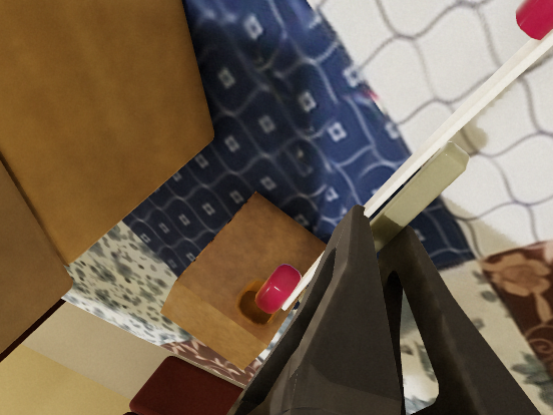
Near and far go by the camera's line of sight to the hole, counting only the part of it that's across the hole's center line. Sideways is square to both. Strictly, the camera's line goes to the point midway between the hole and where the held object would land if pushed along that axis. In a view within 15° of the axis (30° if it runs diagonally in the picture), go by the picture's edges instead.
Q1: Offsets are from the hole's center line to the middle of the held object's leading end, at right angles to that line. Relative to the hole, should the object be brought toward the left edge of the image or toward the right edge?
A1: It should be brought toward the left edge.
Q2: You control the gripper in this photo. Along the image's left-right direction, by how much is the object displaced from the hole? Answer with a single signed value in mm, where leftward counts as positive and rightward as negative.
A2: -2.1 mm
